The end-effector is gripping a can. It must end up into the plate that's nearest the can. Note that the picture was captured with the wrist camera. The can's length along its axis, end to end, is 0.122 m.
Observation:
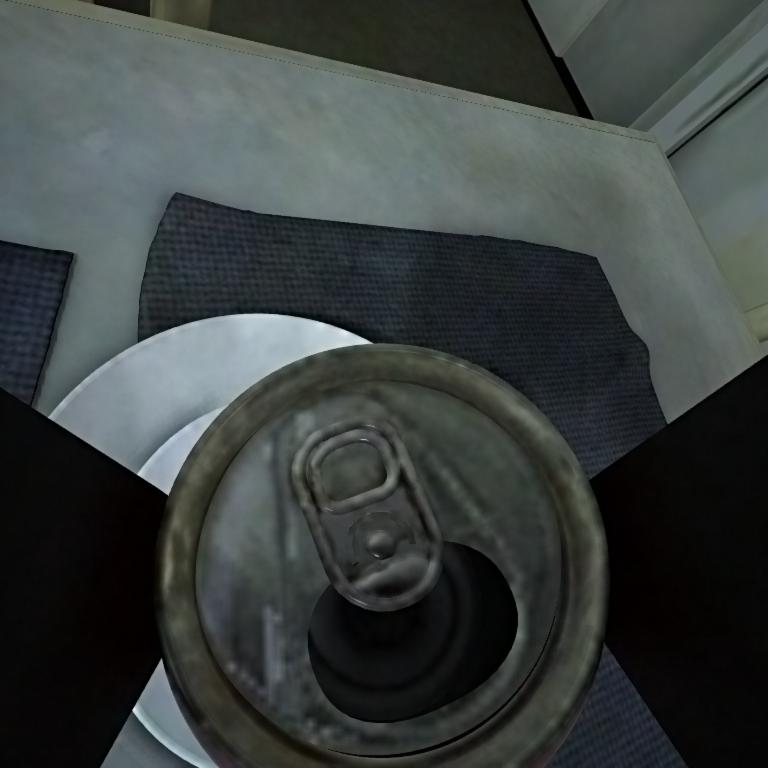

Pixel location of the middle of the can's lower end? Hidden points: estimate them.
[380, 603]

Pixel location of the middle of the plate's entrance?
[294, 543]

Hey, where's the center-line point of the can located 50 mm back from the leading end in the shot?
[380, 589]

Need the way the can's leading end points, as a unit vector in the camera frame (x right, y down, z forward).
[-0.01, 0.44, 0.90]

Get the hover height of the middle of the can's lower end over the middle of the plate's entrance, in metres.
0.0348 m

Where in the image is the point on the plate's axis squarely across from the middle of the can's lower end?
[326, 531]

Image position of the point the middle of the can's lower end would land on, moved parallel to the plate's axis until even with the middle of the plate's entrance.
[340, 604]

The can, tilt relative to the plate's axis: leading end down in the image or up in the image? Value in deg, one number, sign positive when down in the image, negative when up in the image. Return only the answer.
7

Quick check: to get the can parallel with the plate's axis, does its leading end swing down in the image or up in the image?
up

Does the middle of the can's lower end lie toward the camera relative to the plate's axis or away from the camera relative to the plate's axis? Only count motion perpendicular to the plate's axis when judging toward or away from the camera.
away

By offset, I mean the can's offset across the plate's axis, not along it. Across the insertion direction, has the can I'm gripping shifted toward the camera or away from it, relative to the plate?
It has shifted away from the camera.

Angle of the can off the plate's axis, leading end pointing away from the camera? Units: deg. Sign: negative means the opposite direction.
25

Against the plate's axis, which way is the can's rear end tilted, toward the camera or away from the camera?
toward
